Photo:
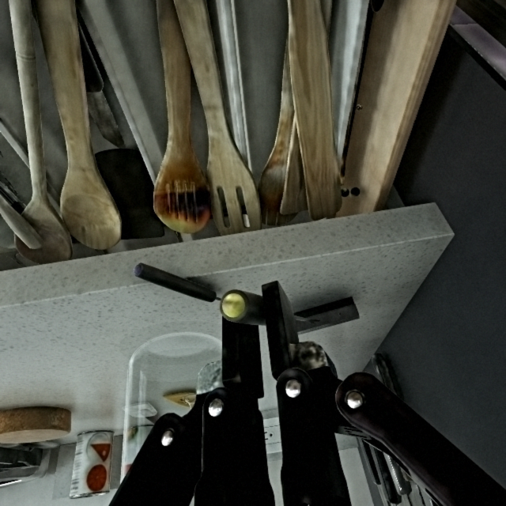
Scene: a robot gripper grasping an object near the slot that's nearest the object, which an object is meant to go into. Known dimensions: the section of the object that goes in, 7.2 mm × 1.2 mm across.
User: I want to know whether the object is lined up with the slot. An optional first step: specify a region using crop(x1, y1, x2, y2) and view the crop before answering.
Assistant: crop(270, 280, 370, 380)
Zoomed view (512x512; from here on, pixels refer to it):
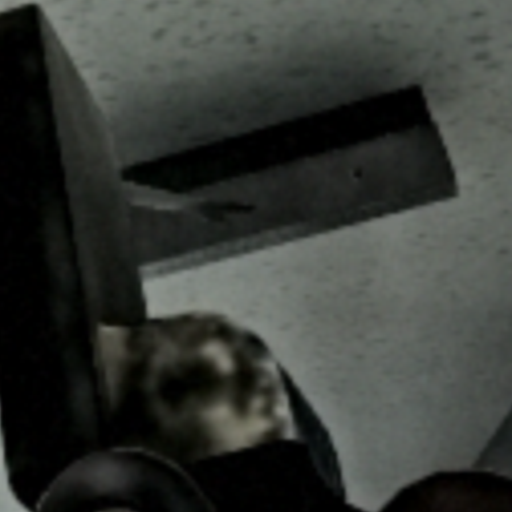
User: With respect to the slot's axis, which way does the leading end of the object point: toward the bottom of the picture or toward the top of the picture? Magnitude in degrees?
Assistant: up, 3 deg
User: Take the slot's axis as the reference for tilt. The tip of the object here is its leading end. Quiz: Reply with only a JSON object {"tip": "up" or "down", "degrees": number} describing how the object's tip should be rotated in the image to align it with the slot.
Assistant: {"tip": "down", "degrees": 3}
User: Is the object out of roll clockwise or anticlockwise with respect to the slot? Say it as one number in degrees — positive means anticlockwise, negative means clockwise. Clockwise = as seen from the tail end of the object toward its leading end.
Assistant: 6
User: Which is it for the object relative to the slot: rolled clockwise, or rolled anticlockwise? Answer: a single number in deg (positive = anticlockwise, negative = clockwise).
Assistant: 6
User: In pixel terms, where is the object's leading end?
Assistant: [237, 214]
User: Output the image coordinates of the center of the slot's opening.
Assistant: [224, 211]
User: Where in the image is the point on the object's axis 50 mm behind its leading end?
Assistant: [198, 206]
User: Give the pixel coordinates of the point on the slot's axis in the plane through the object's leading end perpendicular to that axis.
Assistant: [223, 210]
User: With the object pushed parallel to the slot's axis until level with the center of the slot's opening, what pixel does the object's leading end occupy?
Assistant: [239, 215]
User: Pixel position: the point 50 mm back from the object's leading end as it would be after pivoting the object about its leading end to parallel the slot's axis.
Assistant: [198, 188]
